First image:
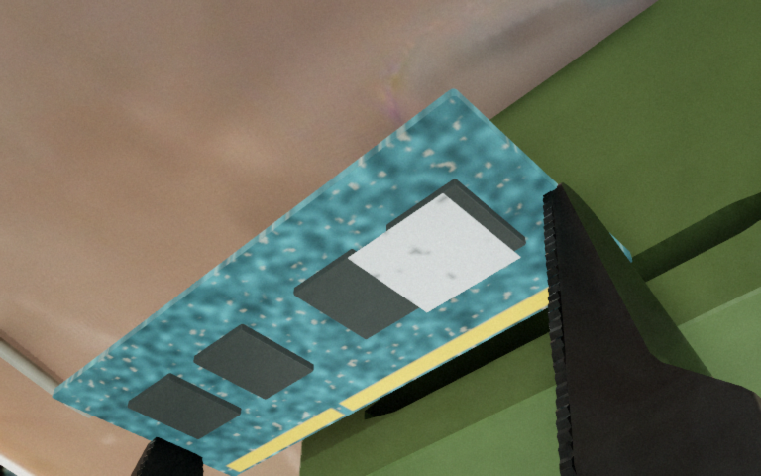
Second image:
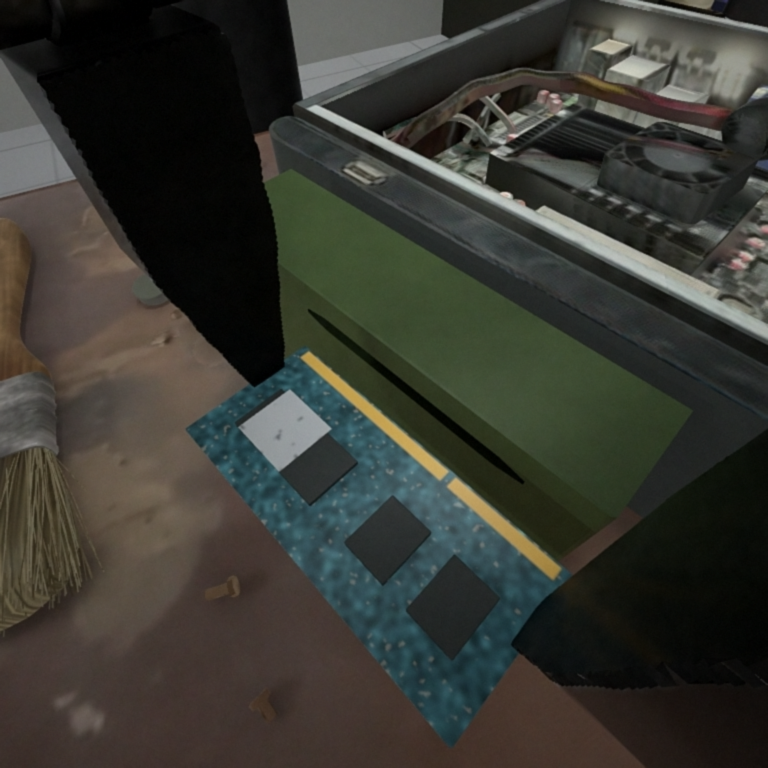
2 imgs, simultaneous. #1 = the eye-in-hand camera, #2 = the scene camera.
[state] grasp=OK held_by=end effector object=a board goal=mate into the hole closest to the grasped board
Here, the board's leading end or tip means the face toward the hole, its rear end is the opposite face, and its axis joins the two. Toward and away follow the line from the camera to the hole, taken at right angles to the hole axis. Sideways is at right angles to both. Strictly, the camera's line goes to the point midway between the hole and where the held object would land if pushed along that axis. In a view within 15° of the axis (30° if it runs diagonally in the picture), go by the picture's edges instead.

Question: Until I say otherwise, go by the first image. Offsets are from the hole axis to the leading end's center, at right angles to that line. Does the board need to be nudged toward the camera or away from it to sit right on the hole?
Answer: Toward it
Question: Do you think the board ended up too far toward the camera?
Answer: No
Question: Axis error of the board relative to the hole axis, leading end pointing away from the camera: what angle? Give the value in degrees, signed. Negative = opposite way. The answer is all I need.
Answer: +1
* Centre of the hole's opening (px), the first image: (547, 317)
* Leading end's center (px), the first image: (401, 383)
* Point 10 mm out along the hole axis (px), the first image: (502, 281)
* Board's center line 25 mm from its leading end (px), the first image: (250, 292)
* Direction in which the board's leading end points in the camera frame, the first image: [0.69, 0.50, 0.52]
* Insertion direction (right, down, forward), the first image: [0.69, 0.51, 0.51]
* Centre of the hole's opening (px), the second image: (400, 384)
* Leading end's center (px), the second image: (416, 442)
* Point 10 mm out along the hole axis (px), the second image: (369, 410)
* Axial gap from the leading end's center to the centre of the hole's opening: 12 mm
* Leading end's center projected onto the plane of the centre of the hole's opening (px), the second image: (457, 404)
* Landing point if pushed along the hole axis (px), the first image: (461, 420)
